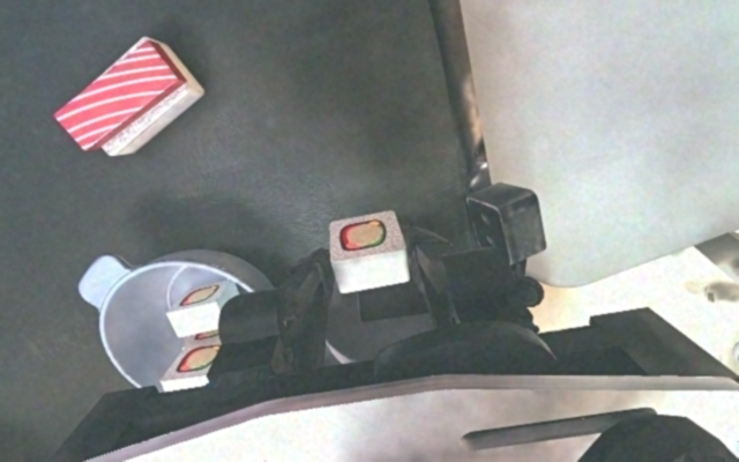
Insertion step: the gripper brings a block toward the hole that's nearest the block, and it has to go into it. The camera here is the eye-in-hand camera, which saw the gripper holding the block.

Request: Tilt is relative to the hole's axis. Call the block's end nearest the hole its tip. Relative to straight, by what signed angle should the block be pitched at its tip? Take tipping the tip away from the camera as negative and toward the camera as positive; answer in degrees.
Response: -13.6°
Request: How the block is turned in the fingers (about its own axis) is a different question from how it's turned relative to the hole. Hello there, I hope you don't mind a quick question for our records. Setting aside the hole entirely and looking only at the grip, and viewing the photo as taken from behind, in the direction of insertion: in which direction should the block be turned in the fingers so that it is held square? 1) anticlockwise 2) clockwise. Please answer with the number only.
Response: 2
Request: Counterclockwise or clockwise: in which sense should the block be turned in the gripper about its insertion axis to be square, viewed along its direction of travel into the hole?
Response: Clockwise
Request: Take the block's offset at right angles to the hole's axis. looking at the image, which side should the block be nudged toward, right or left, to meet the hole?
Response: right
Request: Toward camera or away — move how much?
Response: 5.1 mm toward the camera.
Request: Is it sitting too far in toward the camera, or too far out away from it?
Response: Too far out away from it
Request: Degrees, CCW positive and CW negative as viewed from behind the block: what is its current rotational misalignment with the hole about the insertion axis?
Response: 2.0°
